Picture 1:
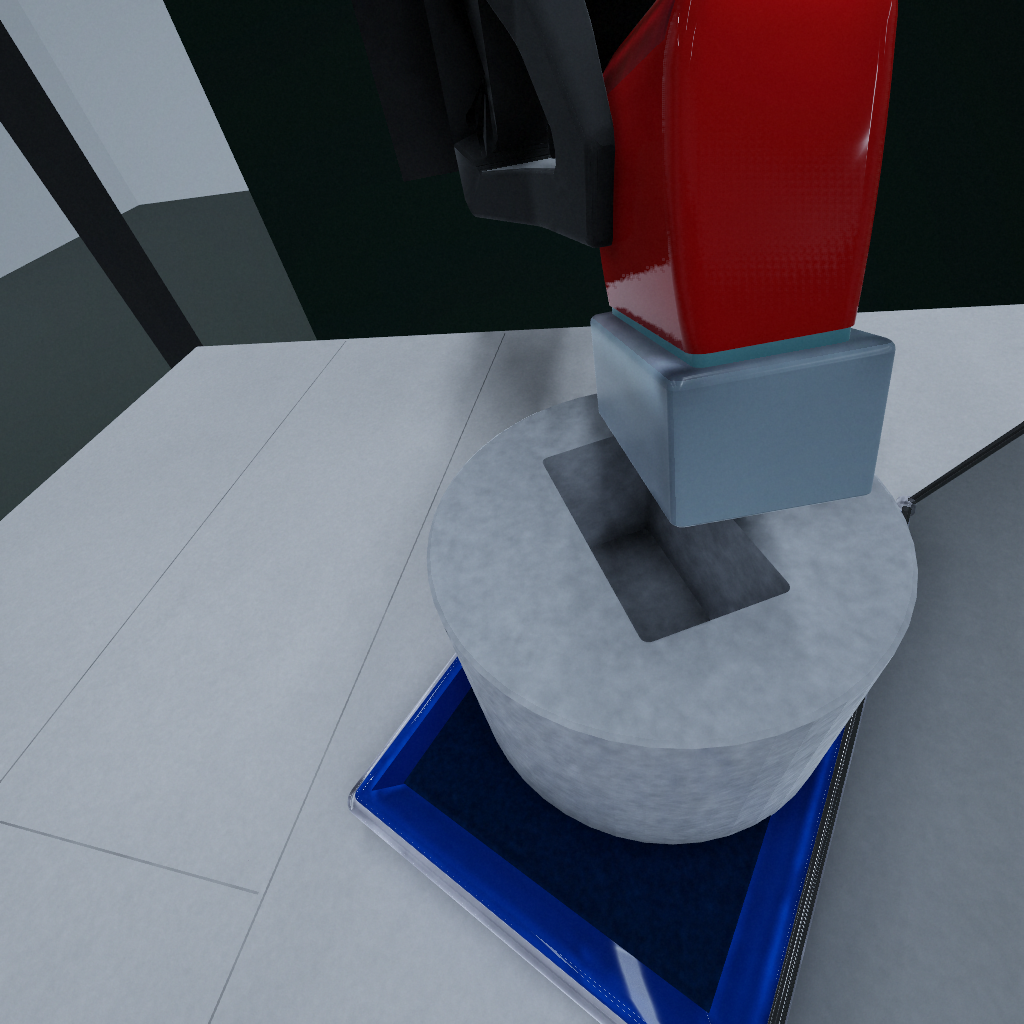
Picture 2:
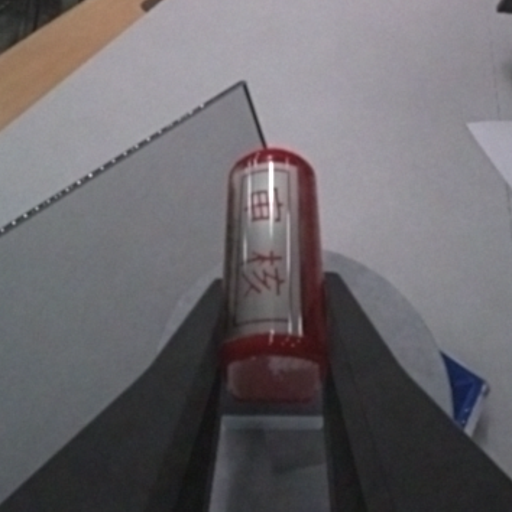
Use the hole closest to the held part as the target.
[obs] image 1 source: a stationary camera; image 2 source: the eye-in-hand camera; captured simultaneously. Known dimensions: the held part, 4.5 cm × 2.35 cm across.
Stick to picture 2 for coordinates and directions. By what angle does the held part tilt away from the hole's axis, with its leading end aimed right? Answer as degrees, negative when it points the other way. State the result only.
-1
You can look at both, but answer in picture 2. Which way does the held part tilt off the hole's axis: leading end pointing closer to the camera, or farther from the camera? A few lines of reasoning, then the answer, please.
Leading end at [271, 322]
50 mm back along its center line: [273, 243]
If it were straight, that would be at [276, 180]
The difference has a component of 54.9 px closer to the camera
At about 3.8 px/mm, that's 54.9 / 3.8 = 14.4 mm
Its upper end leans asin(14.4 / 50) = 17° that way, so its leading end points farther from the camera
So: Farther
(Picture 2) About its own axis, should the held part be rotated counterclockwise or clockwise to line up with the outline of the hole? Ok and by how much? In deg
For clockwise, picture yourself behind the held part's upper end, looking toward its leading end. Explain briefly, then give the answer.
Across its leading end, its midline runs from [226, 322] to [316, 322]
Matched to the hole, that would run from [226, 331] to [315, 313]
So it's rolled about 11° clockwise
So: Counterclockwise, 11 degrees
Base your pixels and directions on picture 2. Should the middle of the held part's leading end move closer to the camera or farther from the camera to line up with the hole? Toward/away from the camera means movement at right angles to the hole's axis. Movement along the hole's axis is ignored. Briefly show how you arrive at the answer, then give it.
Picture 2: leading end at [271, 322], hole at [298, 364]
Picture 1: leading end at [702, 443], hole at [647, 514]
Let g be the gap along the axis, d the offset away from picture 2's camera, and s the offset to the right in picture 2
s ≈ -7.8 mm
In picture 2 it looks 8.4 mm out along the axis: 0.48 g + 0.87 d + 0.04 s = 8.4
In picture 1 it looks 11.2 mm out along the axis: 0.69 g - 0.71 d - 0.15 s = 11.2
Solving: g = 15.8 mm, d = 1.3 mm
So: Closer
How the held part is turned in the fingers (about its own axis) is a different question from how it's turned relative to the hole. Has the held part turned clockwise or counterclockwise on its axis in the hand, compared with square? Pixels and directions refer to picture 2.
Counterclockwise
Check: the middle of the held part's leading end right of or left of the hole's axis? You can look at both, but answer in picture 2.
Left
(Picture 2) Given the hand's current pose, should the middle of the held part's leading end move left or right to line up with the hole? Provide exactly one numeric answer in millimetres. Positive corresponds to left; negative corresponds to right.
-7.8
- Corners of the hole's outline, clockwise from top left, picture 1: [540, 459], [650, 424], [794, 589], [643, 645]
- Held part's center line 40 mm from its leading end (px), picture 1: [703, 128]
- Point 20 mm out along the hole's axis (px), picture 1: [650, 423]
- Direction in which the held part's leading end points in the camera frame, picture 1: [0.17, 0.86, 0.48]
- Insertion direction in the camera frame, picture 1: [0.16, 0.69, 0.71]
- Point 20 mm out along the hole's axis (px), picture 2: [302, 320]
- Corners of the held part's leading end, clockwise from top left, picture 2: [230, 238], [311, 238], [323, 429], [221, 428]
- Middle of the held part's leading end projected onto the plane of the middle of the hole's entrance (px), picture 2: [270, 357]
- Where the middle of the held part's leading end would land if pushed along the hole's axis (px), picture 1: [694, 514]
